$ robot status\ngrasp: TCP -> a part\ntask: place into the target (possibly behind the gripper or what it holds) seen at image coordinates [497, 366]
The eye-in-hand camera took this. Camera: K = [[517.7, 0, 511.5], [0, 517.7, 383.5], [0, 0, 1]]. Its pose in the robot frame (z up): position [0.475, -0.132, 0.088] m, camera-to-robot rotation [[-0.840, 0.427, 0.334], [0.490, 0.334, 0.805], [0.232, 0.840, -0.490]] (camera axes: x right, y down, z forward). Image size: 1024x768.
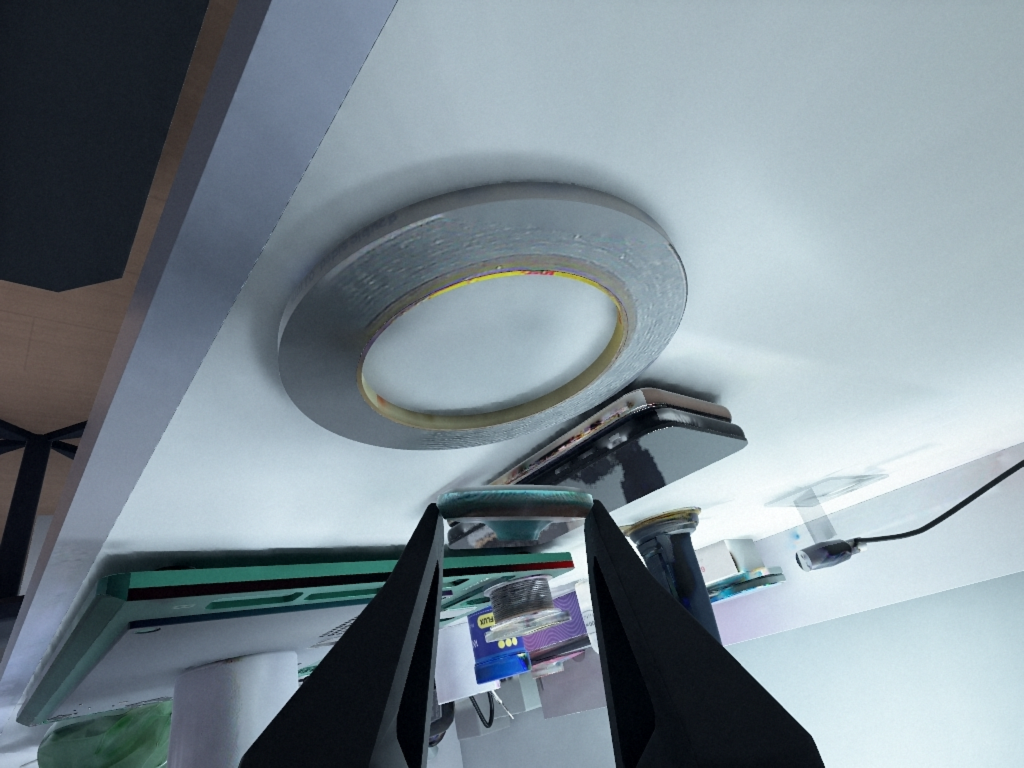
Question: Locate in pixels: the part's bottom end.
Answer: [514, 489]

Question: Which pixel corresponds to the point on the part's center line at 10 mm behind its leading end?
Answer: [514, 525]

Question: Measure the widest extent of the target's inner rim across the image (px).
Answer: 269

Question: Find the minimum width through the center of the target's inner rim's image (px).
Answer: 144

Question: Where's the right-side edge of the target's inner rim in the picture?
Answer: [623, 334]

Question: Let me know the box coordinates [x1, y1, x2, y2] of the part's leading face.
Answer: [441, 482, 587, 494]

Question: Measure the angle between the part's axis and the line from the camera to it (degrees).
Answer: 85

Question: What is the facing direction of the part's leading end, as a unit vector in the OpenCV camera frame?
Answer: [-0.01, -0.96, 0.28]

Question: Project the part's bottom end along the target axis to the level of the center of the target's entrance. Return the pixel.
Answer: [488, 384]

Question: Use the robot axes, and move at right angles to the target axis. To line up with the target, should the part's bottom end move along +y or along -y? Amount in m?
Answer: 0.0066 m -y

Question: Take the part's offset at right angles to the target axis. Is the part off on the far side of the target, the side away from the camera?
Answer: Yes

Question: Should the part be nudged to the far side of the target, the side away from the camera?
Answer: No

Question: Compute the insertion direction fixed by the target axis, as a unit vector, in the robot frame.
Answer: [0.00, 0.00, -1.00]

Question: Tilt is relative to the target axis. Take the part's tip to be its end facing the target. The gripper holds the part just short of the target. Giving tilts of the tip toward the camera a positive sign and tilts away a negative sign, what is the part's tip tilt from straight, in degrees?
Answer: +13°

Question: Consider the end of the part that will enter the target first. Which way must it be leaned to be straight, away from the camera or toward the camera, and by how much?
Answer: Away from the camera, 13°

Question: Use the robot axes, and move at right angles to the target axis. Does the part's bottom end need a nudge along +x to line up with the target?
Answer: No
